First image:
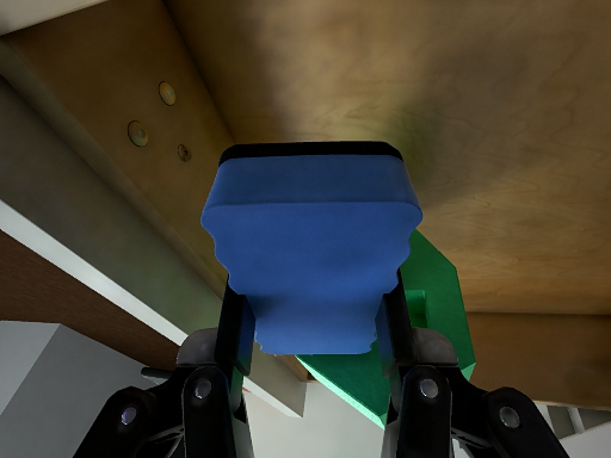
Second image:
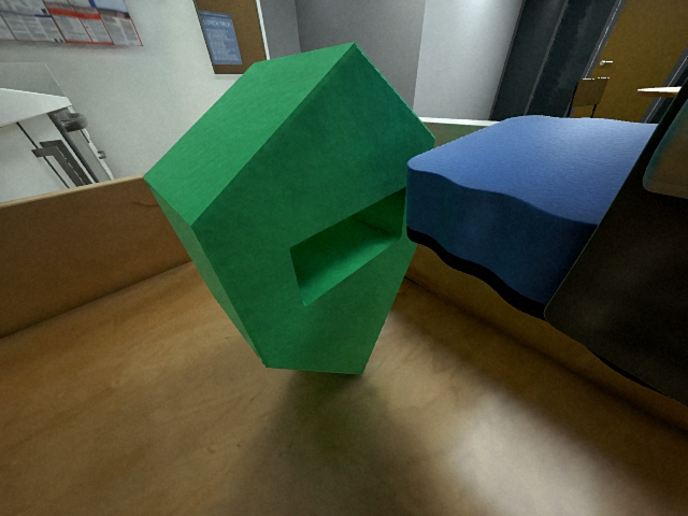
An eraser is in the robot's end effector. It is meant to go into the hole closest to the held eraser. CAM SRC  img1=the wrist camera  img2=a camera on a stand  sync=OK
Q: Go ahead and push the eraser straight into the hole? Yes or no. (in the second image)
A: No. Tilt the eraser's back end 7° toward the top of the picture and 13° to the far side, pivoting on its leading end. Turn it 6° clockwise, as seen from its back end. Move the eraser 0.0309 m toward the bottom of the picture and 0.0158 m to the near side. Then slide it straight in.
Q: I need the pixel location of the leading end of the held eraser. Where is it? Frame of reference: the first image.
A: (315, 332)
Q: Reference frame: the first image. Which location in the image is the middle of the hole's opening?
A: (376, 310)
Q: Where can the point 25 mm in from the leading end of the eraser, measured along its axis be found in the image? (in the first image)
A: (315, 311)
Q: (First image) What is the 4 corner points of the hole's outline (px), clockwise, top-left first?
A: (330, 292), (426, 289), (431, 331), (327, 330)
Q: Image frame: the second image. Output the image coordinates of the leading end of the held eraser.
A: (456, 172)
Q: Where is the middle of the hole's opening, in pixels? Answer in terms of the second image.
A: (360, 241)
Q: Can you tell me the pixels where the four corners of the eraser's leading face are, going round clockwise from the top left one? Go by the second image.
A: (403, 158), (510, 116), (492, 182), (402, 228)
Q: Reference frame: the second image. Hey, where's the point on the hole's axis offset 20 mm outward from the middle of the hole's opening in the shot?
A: (409, 265)
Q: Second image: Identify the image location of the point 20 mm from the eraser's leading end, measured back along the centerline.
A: (520, 191)
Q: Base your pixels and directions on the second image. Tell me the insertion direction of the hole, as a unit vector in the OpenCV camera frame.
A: [-0.70, -0.40, 0.59]
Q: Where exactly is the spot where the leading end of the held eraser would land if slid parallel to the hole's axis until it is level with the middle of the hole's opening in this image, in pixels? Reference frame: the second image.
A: (411, 164)
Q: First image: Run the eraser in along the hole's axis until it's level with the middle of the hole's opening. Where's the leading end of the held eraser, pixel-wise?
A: (323, 344)
